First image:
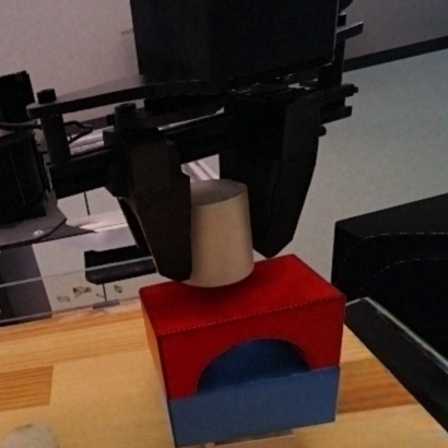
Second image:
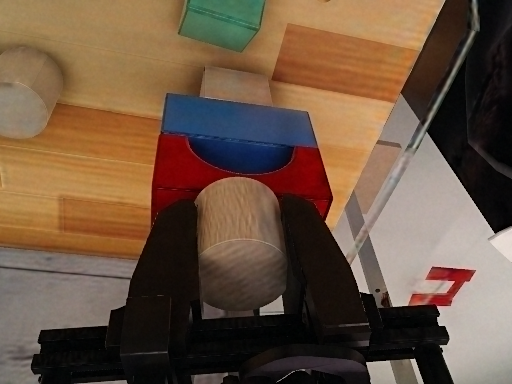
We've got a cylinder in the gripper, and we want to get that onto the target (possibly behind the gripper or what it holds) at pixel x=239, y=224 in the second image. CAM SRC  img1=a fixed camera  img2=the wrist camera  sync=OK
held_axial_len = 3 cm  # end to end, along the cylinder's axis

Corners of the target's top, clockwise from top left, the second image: (151, 185), (335, 199), (314, 256), (149, 248)
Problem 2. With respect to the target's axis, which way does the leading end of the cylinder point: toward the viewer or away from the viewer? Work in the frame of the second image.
Away
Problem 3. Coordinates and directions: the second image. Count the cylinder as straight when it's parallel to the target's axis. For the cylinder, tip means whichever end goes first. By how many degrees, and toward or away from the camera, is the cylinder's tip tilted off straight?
5 degrees, away from the camera.
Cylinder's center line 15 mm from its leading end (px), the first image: (206, 230)
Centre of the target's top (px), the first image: (231, 290)
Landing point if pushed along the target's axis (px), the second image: (235, 203)
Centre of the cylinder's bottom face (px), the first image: (211, 267)
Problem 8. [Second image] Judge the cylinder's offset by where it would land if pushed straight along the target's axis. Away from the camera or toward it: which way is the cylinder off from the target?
toward
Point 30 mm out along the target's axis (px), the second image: (244, 295)
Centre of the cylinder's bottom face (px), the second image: (236, 211)
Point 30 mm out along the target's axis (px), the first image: (226, 212)
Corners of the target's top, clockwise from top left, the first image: (137, 286), (294, 251), (348, 295), (156, 337)
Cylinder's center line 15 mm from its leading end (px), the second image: (238, 243)
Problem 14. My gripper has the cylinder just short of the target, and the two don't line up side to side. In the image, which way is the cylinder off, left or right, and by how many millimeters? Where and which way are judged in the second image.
Left, 1 mm
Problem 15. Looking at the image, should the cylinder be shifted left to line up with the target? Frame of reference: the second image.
No
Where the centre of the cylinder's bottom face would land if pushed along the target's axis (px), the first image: (212, 277)
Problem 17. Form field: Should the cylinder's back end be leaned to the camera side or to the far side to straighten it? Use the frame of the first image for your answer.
The back end should be leaned 5° to the camera side.
